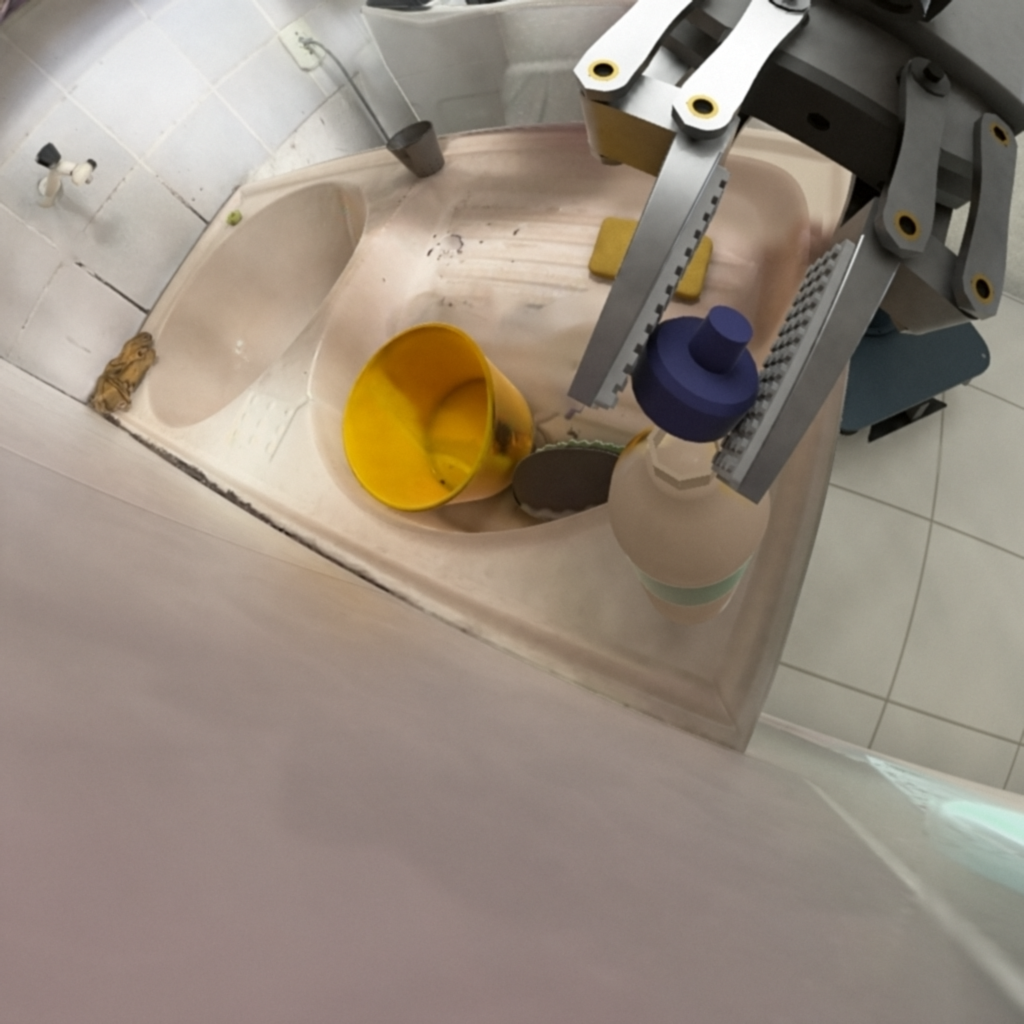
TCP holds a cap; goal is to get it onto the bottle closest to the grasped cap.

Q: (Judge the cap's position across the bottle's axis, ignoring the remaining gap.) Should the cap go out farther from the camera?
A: No
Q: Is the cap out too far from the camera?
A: Yes
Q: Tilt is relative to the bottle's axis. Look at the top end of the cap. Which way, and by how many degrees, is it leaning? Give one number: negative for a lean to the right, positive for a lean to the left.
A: -25°
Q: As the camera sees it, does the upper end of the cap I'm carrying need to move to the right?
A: No
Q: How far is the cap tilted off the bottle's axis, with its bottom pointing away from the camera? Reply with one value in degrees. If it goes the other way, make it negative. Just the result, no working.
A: -6
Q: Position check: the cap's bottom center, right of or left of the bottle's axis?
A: right
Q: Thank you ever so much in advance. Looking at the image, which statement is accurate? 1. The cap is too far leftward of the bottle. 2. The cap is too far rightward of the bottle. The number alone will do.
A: 2
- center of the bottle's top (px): [685, 443]
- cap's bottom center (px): [686, 392]
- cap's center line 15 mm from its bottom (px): [715, 347]
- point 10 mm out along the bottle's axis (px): [684, 424]
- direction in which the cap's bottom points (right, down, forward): [-0.10, 0.38, 0.92]
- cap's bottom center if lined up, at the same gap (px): [682, 402]
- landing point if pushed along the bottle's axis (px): [689, 434]
